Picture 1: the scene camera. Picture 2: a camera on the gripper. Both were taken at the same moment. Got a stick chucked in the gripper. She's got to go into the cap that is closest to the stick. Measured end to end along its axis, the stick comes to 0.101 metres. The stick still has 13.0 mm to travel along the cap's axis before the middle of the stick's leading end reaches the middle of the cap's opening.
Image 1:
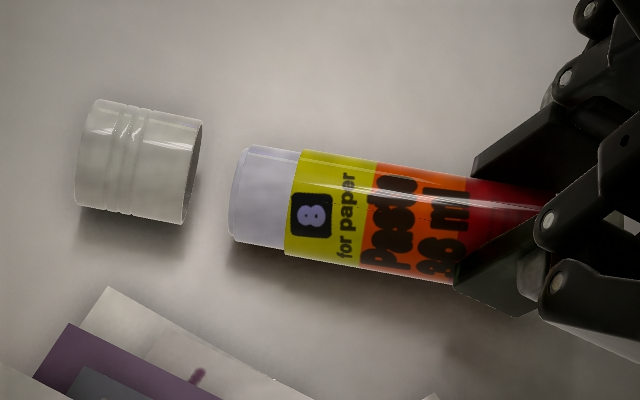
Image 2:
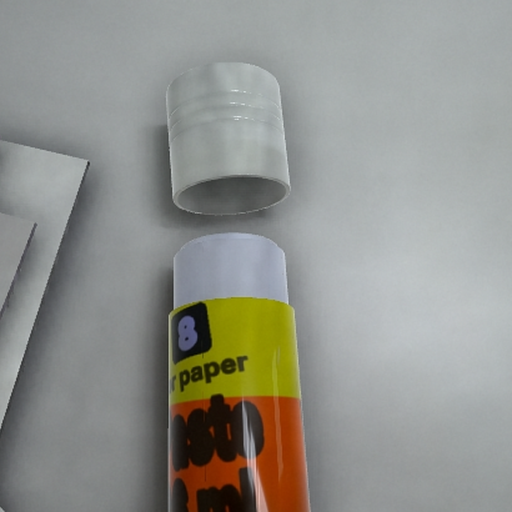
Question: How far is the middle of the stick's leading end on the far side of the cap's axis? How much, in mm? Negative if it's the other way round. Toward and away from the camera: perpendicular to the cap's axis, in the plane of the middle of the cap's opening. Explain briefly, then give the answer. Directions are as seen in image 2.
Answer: Image 2: leading end at [229, 250], cap at [232, 197]
Image 1: leading end at [237, 191], cap at [192, 172]
Let g be the gap along the axis, d the offset away from image 2's camera, and s the offset to the right in image 2
s ≈ -1.9 mm
In image 2 it looks 12.9 mm out along the axis: 0.94 g + 0.33 d = 12.9
In image 1 it looks 2.6 mm across the axis (down is positive): 0.5 d - 0.87 s = 2.6
Solving: g = 13.1 mm, d = 1.9 mm
Final answer: 1.9

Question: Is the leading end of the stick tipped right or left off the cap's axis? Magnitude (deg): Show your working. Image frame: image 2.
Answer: Leading end at [229, 250]
50 mm back along its center line: [238, 471]
If it were straight, that would be at [247, 468]
The difference has a component of 9.7 px left
At about 4.62 px/mm, that's 9.7 / 4.62 = 2.1 mm
Its rear end leans asin(2.1 / 50) = 2° that way, so its leading end points right
Final answer: right, 2°

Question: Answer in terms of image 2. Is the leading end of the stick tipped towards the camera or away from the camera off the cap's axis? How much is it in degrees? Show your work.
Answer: If it were straight, the stick would be seen about 76° from end-on
It's seen about 69° from end-on
Its rear end leans 76 - 69 = 7° towards the camera, so its leading end points away from the camera
Final answer: away, 7°
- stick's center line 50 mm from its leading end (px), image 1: [418, 223]
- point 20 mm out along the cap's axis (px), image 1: [264, 187]
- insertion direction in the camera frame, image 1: [-0.98, -0.20, -0.04]
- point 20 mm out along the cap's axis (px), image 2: [239, 276]
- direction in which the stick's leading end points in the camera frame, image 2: [-0.05, -0.93, 0.37]
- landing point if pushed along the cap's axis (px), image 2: [224, 200]
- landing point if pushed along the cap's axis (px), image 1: [190, 182]
